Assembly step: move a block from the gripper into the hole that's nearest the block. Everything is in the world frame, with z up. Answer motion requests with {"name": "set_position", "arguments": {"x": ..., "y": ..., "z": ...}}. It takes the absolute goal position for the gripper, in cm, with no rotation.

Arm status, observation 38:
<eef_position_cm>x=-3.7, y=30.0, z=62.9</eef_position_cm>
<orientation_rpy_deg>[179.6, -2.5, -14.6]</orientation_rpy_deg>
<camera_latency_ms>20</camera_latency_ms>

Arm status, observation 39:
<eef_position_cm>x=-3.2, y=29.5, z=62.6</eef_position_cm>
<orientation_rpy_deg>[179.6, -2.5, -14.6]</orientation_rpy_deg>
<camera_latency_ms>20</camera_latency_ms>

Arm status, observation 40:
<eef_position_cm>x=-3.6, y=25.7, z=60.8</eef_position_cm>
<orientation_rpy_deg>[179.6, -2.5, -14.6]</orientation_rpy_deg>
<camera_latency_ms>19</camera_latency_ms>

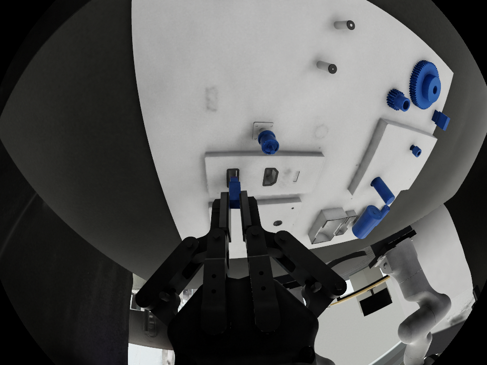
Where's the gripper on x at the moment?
-3.6

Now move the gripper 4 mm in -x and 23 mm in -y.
{"name": "set_position", "arguments": {"x": -4.0, "y": 23.4, "z": 60.8}}
